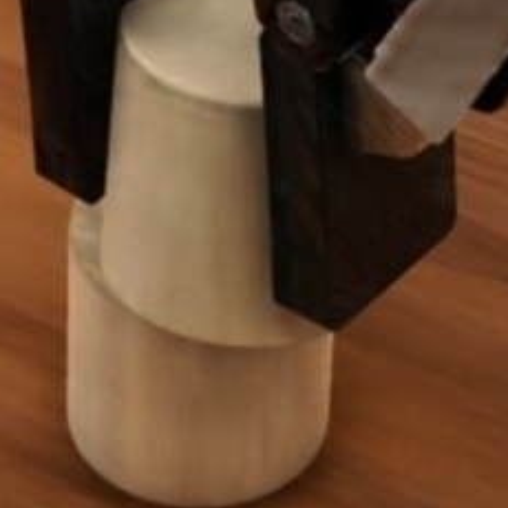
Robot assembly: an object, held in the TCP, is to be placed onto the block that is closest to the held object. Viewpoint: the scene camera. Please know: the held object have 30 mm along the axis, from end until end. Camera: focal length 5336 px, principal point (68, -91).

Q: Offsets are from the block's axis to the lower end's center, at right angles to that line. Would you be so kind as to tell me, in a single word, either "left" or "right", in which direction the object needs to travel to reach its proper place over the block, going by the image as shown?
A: left
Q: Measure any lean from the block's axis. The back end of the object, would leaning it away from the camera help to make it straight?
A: No
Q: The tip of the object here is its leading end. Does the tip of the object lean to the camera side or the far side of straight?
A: It leans to the camera side, by 10°.
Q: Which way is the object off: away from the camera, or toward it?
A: toward
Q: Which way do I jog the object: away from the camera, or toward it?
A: away
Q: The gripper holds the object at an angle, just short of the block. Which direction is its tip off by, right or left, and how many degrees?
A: Left, 3 degrees
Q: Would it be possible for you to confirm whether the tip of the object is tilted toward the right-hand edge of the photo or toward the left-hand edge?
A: It is tilted toward the left-hand edge.
